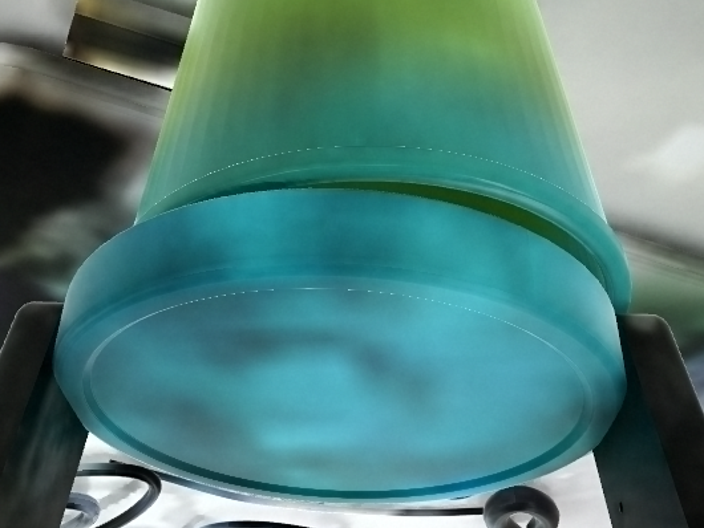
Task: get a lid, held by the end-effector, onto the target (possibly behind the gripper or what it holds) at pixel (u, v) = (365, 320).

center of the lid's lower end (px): [333, 344]
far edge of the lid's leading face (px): [336, 445]
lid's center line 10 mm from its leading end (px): [331, 415]
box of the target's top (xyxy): [111, 168, 631, 418]
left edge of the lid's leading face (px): [72, 336]
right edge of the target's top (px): [627, 324]
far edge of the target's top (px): [362, 419]
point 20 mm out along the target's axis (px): [366, 470]
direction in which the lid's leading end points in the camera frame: [0.07, -0.80, 0.60]
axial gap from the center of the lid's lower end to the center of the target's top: 1.4 mm
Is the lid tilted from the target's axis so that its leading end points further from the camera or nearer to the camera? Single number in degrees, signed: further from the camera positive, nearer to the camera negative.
0
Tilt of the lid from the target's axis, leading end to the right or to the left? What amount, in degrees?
right, 1°
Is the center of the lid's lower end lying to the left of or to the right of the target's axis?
left
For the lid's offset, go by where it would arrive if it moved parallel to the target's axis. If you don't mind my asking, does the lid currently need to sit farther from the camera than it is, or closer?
closer
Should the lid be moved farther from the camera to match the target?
No
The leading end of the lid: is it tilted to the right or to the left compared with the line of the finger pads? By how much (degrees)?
0°
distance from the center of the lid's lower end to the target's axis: 6.1 mm
